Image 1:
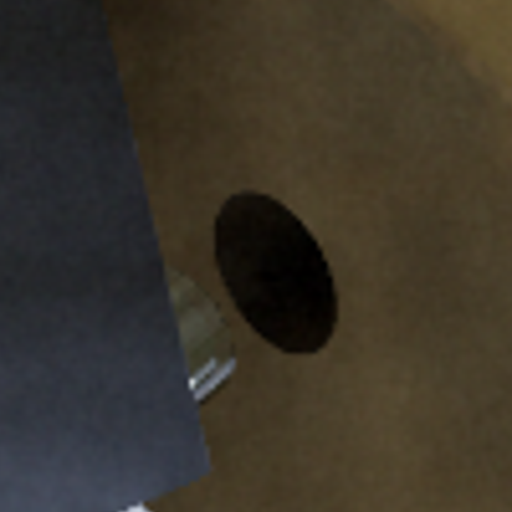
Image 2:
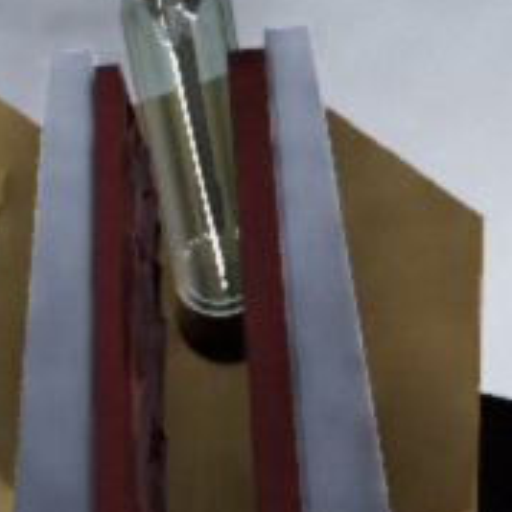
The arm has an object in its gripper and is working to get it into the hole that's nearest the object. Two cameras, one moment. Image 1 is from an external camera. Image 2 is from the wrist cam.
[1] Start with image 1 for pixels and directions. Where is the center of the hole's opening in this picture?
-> (275, 273)
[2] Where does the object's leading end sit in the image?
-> (174, 322)
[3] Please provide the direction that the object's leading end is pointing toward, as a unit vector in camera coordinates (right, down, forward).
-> [0.52, -0.50, 0.69]
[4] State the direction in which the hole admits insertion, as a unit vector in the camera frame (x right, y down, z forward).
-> [0.67, -0.39, 0.63]
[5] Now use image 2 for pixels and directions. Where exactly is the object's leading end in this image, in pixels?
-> (222, 273)
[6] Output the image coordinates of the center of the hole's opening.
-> (226, 310)
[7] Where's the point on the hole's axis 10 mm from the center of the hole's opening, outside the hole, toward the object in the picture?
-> (231, 257)
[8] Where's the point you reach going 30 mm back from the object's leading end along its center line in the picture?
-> (182, 46)
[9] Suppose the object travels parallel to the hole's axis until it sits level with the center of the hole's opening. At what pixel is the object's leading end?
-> (219, 315)
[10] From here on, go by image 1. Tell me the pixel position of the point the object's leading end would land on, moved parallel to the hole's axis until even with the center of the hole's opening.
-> (280, 265)
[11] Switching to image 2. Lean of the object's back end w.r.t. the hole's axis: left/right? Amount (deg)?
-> left, 9°
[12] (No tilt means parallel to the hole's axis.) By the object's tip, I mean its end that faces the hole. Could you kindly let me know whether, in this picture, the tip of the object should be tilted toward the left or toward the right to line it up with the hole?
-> The tip should be tilted toward the left.
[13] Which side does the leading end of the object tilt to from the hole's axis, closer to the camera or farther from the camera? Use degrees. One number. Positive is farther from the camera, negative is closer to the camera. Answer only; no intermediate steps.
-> -7
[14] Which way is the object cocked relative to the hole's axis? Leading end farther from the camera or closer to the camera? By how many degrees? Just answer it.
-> closer, 7°
